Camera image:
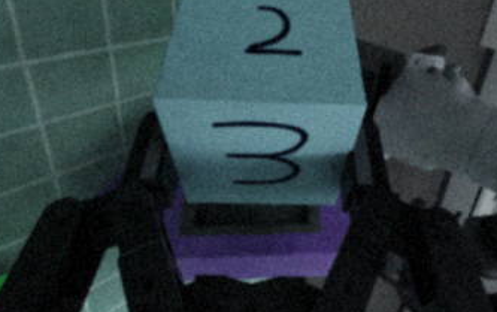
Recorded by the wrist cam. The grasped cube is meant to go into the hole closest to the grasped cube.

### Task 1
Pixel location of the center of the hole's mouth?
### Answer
(252, 168)
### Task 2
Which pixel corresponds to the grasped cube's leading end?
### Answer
(264, 139)
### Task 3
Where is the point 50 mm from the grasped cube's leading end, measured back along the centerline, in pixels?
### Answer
(264, 66)
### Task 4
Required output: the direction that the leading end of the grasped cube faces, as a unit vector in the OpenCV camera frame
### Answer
[-0.05, 0.62, 0.78]
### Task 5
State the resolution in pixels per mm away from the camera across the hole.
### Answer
1.4
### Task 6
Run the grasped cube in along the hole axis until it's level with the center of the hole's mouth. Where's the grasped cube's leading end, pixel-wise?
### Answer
(266, 188)
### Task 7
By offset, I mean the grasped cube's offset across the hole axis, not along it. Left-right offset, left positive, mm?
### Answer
-7.7 mm
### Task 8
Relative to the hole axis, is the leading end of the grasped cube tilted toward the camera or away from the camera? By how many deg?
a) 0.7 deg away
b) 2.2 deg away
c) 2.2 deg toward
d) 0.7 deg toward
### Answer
b
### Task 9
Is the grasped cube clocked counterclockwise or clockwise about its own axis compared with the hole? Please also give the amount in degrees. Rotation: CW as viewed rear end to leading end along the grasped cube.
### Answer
clockwise, 2.0 deg
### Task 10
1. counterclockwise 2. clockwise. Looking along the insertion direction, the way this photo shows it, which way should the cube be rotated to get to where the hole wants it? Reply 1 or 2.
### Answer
1
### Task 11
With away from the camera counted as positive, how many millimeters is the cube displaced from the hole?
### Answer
-14.7 mm
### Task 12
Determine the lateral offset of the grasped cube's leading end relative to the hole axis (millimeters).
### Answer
16.6 mm
